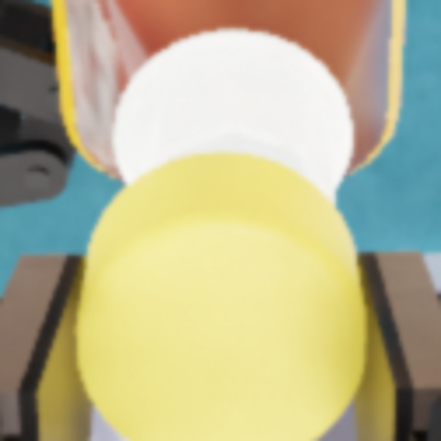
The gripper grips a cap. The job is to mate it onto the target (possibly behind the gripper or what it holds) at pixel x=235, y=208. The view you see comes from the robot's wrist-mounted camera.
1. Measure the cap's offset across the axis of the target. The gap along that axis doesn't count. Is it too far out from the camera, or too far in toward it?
Too far in toward the camera, 4.0 mm.
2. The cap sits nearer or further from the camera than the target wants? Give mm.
Nearer, 4.0 mm.
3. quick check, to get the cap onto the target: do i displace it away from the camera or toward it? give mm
away from the camera, 4.0 mm
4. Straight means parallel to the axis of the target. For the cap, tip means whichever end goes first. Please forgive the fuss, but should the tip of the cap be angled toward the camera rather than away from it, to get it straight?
Yes
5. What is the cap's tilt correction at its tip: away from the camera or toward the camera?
The tip needs 10° toward the camera.
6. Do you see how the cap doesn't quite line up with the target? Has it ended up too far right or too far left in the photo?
It's ended up too far left.
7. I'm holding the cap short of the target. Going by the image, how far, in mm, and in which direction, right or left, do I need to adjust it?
1.7 mm, right
